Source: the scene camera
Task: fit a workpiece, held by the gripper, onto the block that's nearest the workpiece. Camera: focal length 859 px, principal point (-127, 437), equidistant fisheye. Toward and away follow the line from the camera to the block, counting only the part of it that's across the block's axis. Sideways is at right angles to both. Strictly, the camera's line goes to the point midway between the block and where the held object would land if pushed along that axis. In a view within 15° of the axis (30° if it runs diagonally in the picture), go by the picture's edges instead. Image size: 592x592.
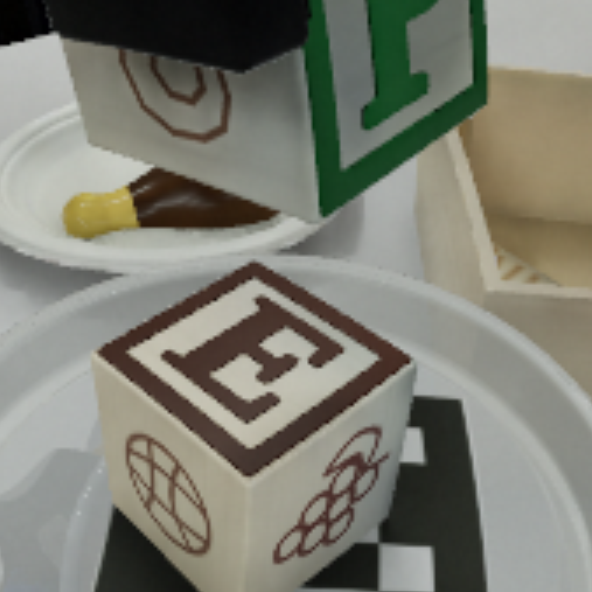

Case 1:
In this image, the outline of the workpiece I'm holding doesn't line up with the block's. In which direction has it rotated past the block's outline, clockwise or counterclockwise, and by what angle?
Counterclockwise, 3.1°.

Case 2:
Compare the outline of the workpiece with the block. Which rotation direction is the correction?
Clockwise

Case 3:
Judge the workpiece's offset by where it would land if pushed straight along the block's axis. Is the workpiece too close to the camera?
Yes.

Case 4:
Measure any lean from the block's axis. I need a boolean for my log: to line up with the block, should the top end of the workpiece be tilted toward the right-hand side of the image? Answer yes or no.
yes

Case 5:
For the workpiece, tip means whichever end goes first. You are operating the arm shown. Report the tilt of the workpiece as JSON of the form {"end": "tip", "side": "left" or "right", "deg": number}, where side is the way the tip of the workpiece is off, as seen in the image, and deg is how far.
{"end": "tip", "side": "right", "deg": 4.1}

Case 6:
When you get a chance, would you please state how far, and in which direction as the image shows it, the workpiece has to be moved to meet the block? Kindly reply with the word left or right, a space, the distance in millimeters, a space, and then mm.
left 4.5 mm

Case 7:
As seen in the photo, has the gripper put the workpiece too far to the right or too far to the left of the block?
It has put it too far to the right.

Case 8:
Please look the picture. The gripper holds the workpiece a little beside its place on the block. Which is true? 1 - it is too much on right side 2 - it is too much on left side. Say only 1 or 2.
1
